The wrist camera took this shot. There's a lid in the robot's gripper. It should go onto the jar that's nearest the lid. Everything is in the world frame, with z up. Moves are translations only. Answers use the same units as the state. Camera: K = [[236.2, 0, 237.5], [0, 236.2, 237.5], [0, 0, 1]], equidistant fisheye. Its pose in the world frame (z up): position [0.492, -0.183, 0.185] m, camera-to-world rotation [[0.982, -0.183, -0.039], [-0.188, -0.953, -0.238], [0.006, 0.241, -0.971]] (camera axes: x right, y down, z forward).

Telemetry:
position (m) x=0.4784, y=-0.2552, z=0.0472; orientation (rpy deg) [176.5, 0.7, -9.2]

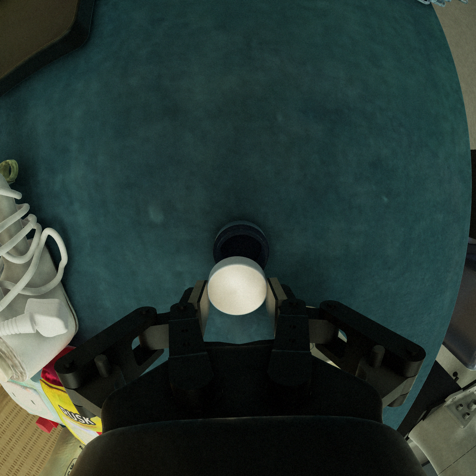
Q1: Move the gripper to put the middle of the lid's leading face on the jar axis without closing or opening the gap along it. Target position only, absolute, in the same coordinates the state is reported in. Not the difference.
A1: x=0.4848, y=-0.2385, z=0.0472
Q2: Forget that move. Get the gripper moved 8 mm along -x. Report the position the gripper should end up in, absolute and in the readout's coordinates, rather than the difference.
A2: x=0.4704, y=-0.2552, z=0.0472
